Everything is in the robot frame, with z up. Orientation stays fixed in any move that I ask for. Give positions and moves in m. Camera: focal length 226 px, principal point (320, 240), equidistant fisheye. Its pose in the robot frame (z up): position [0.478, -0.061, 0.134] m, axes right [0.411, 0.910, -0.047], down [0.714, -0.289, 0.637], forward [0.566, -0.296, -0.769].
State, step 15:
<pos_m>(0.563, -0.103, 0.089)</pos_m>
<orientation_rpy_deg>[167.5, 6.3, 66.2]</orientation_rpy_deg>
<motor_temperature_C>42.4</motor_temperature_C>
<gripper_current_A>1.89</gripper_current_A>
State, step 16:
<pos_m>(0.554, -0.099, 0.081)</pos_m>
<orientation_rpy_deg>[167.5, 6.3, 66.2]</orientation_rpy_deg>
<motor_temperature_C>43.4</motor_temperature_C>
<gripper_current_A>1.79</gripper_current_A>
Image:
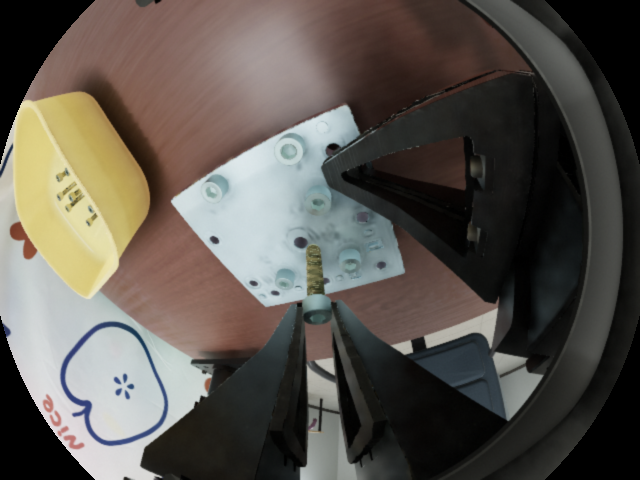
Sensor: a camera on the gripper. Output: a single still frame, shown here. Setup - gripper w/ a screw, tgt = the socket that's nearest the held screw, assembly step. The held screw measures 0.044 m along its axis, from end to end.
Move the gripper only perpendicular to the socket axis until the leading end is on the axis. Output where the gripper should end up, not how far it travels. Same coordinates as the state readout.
(0.554, -0.107, 0.081)
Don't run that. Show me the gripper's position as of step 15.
(0.563, -0.103, 0.089)
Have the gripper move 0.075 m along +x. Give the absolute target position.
(0.629, -0.099, 0.081)
